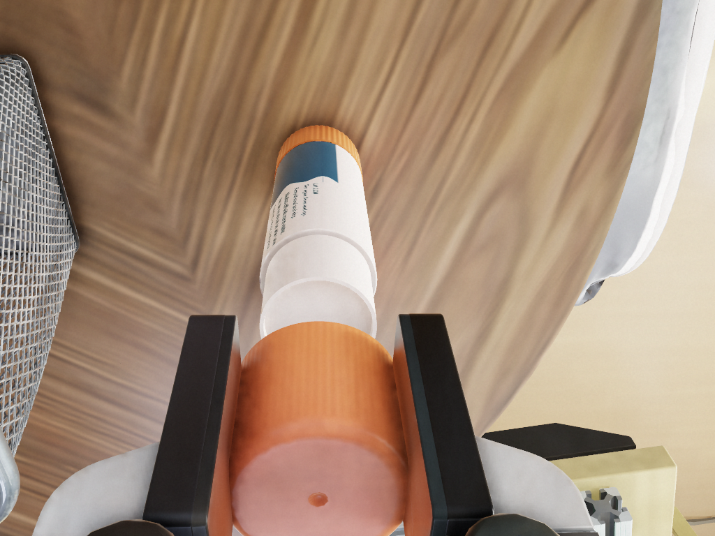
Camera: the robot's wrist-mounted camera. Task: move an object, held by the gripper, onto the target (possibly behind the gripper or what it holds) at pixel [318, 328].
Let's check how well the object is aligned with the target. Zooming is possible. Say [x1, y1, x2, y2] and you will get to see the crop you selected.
[90, 126, 500, 536]
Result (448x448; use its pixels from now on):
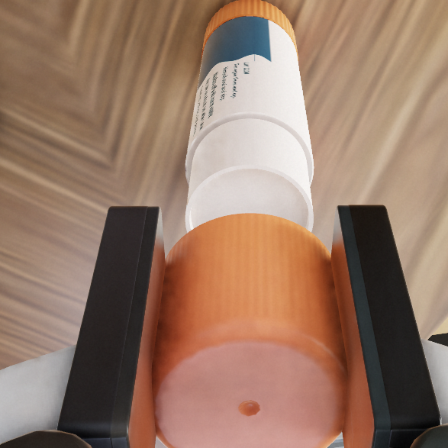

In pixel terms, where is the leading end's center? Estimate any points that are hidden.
[249, 286]

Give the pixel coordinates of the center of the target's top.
[249, 221]

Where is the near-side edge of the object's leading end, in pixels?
[249, 211]

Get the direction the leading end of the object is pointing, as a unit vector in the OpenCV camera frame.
[-0.05, -0.49, 0.87]

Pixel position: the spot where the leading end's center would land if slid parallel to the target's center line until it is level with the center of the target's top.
[249, 204]

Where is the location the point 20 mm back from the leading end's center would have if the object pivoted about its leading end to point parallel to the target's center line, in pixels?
[249, 381]

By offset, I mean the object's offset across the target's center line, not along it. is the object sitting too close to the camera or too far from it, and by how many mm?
too close to the camera, 3.8 mm

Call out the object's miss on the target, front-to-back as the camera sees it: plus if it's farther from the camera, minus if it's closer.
-3.8 mm

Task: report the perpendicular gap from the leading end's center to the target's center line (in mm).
3.8 mm
